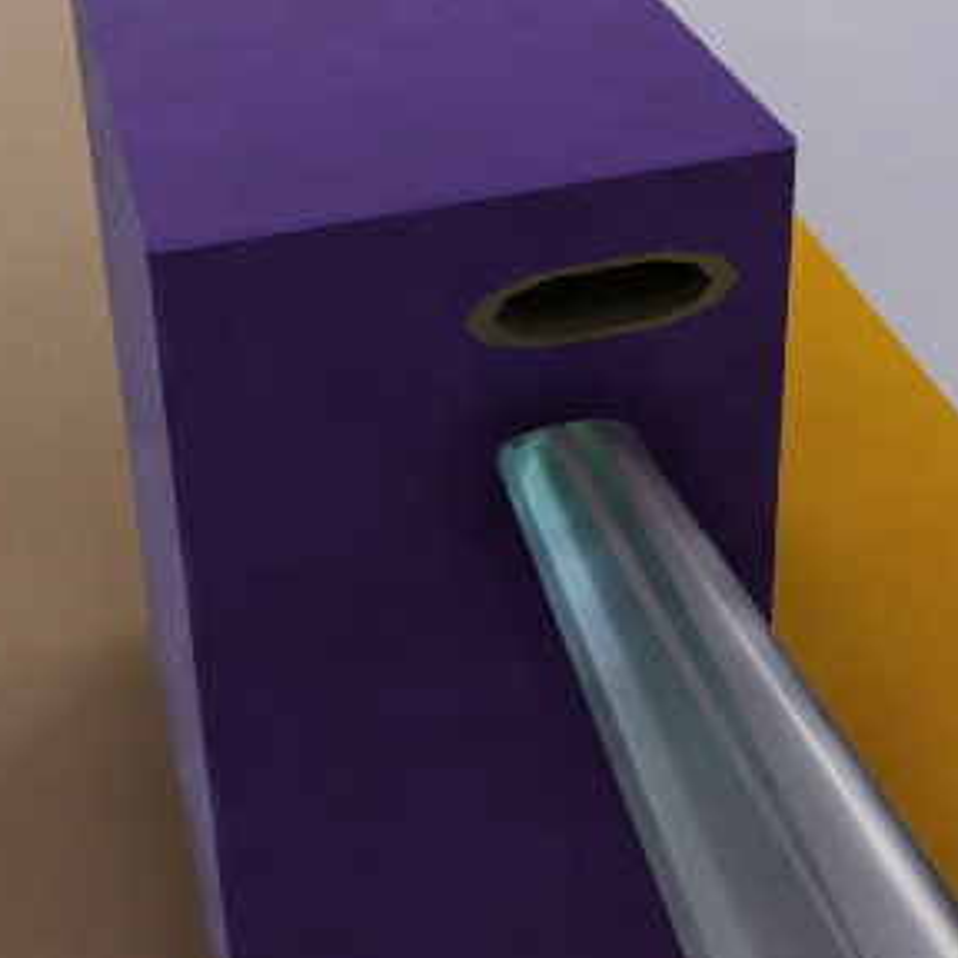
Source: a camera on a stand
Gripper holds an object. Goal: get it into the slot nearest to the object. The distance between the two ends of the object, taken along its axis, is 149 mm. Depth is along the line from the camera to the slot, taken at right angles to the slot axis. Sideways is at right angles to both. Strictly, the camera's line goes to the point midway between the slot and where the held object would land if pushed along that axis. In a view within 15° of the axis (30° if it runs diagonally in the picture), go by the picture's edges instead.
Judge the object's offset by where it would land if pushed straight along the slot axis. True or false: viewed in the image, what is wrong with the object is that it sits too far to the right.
False
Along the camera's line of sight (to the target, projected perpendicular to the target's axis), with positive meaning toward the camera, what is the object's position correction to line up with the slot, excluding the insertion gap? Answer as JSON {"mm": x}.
{"mm": 5}
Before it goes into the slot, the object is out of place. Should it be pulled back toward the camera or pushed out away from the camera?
Pulled back
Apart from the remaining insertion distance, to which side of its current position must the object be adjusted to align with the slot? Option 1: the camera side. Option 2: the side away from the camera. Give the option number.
1
